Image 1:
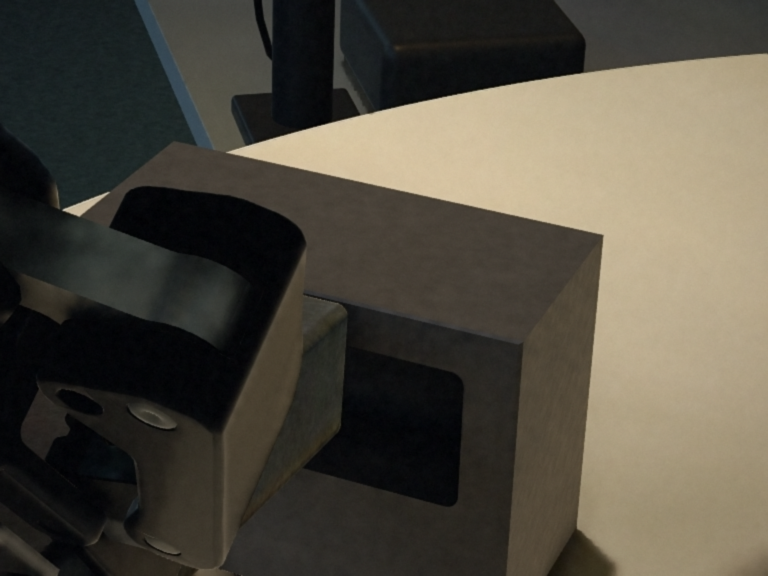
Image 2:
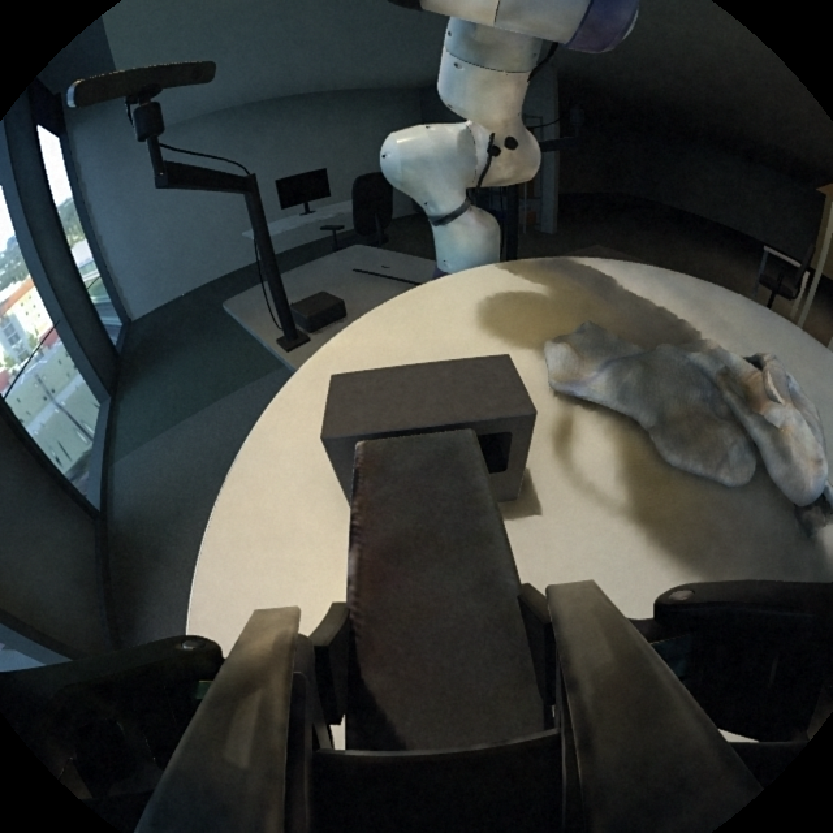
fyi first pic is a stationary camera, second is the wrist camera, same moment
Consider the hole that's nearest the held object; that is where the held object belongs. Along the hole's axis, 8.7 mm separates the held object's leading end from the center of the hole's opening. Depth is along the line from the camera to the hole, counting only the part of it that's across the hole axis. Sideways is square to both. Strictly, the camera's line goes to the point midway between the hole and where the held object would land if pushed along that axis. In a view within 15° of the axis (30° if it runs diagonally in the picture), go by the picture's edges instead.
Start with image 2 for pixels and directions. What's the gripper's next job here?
Swing the held object's back end 6° away from the viewer, pivoting on its leading end. Shift the held object 17.4 mm to the right and 17.1 mm away from the viewer. Then push it straight in.

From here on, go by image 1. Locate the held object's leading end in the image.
(229, 338)

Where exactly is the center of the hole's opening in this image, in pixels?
(333, 409)

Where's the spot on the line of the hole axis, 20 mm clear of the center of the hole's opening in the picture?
(289, 460)

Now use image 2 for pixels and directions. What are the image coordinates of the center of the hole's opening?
(456, 459)

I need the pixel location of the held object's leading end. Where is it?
(417, 456)

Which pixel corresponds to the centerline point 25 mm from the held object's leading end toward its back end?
(422, 500)

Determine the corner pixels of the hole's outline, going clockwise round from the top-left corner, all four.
(397, 444), (513, 430), (506, 471), (405, 484)

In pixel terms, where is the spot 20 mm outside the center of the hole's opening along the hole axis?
(463, 492)

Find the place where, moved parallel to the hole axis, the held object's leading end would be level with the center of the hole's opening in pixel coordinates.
(416, 441)

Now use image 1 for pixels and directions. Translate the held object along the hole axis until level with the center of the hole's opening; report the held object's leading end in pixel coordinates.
(250, 318)
